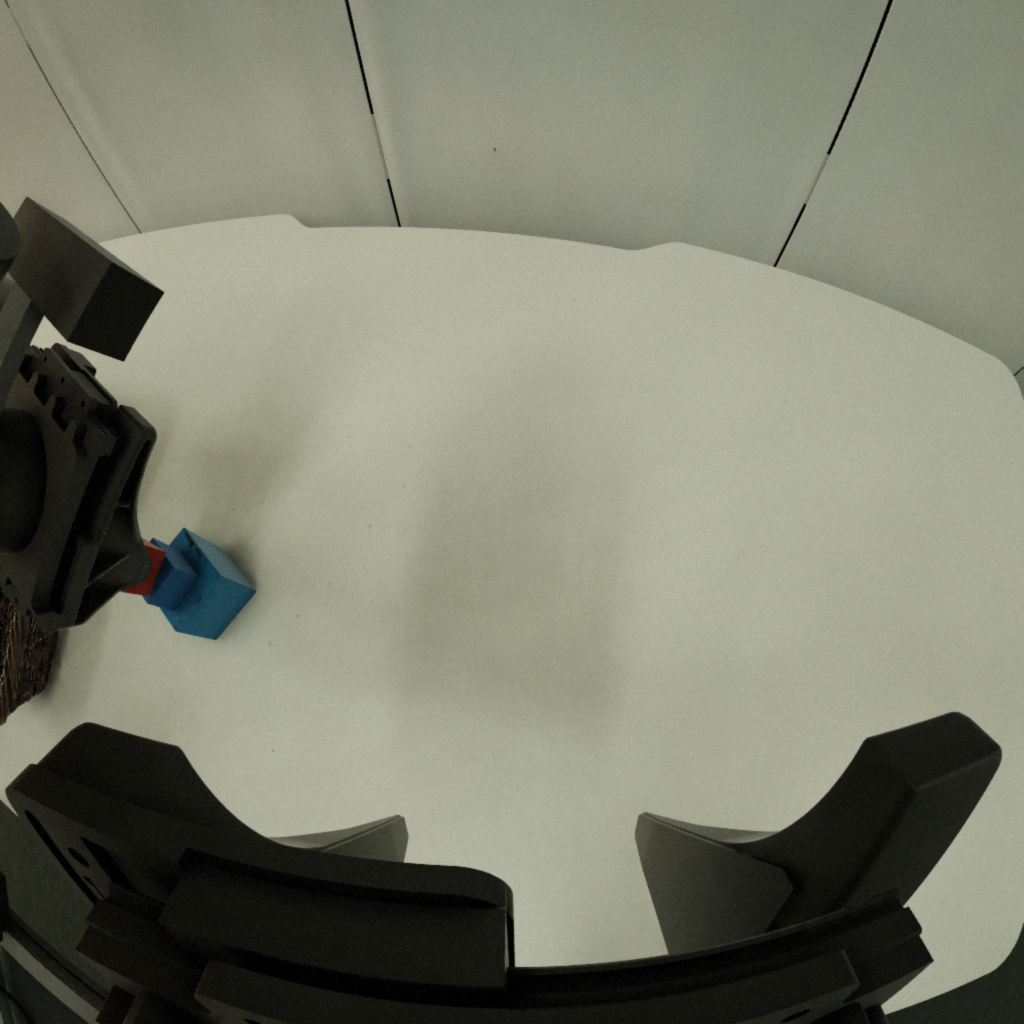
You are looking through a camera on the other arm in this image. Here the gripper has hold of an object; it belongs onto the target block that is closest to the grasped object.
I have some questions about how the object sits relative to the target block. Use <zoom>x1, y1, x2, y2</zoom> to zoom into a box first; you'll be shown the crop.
<zoom>70, 510, 200, 640</zoom>
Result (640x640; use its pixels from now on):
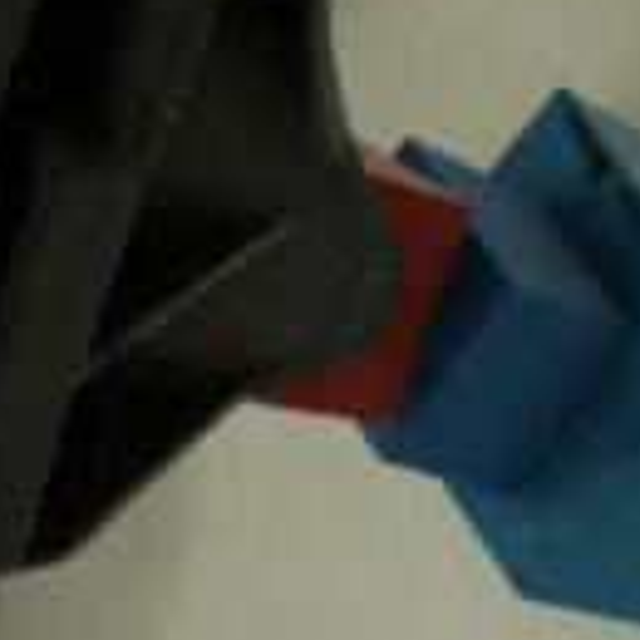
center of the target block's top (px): [389, 295]
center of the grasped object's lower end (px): [352, 268]
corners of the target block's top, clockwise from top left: [407, 132], [513, 284], [377, 463], [276, 304]
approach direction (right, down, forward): [0.02, 0.34, 0.94]
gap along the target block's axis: 5 mm
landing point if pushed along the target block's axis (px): [377, 278]
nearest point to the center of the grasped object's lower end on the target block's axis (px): [365, 285]
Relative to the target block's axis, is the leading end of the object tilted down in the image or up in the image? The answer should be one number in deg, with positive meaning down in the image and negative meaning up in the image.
-5
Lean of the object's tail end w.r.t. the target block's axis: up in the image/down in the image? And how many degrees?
5° down
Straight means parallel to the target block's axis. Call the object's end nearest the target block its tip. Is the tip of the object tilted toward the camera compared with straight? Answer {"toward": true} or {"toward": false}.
{"toward": false}
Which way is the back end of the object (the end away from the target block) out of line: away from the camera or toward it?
Toward it
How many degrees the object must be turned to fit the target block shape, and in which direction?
18° clockwise
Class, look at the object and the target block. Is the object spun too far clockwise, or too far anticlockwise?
anticlockwise
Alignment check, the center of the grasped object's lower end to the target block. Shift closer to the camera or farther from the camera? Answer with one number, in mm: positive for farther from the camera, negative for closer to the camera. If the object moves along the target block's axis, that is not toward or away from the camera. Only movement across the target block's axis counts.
-3
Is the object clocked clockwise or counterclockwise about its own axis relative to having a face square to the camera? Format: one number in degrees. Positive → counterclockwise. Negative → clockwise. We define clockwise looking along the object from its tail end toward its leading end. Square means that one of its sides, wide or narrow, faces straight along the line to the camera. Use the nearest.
-14
